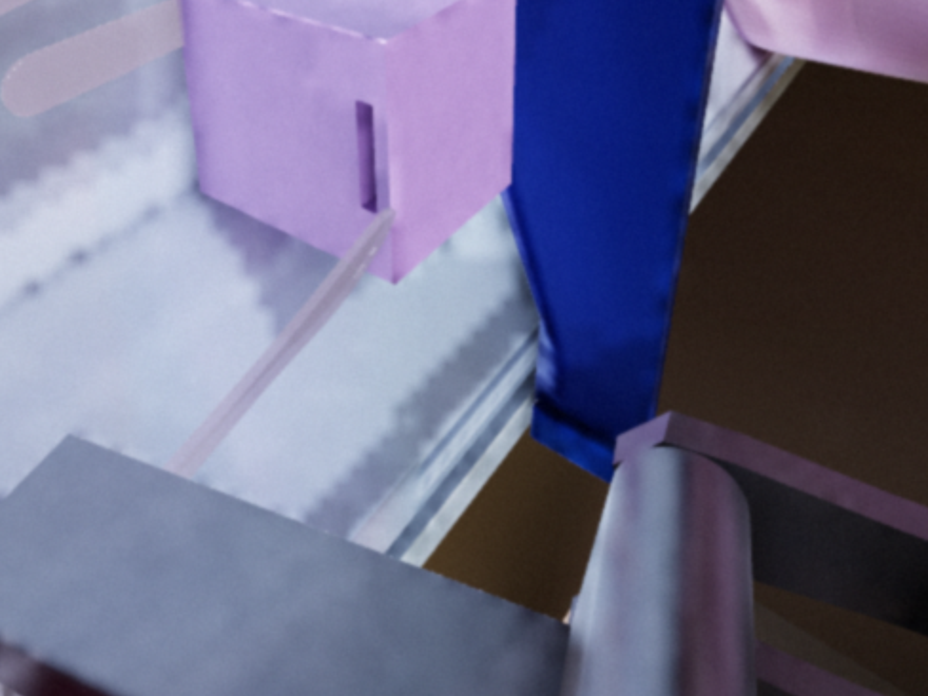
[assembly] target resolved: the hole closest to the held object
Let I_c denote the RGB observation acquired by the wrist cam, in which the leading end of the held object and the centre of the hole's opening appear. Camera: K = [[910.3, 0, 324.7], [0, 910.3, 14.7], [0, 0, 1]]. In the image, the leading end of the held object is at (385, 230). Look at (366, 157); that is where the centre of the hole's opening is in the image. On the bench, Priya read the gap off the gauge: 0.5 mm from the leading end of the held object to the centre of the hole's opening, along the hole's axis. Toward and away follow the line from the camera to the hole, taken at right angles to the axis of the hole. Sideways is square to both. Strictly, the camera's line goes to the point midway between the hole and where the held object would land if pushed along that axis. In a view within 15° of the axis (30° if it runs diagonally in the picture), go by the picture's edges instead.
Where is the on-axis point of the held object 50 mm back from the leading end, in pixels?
(263, 372)

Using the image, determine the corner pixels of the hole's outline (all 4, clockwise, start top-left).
(355, 99), (372, 105), (377, 214), (360, 207)

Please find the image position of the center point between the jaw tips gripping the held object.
(23, 615)

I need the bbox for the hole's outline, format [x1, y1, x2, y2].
[355, 99, 377, 214]

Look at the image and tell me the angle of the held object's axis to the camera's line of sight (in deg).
35 degrees

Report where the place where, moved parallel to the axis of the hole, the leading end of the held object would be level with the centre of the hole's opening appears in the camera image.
(387, 229)

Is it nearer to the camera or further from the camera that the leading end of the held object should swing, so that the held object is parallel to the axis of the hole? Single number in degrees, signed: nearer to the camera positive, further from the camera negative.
16

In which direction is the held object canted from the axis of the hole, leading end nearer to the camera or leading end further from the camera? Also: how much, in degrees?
further, 16 degrees

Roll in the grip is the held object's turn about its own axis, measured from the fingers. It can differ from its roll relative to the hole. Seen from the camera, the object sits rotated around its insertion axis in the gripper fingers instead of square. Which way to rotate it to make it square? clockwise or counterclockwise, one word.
counterclockwise

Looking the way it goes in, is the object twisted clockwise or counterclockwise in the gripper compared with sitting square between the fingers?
It's twisted clockwise in the gripper.

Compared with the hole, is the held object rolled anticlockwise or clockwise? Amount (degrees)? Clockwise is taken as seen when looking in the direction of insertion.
clockwise, 22 degrees

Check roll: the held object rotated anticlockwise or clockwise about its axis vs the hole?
clockwise

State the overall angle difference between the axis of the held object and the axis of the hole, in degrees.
17 degrees
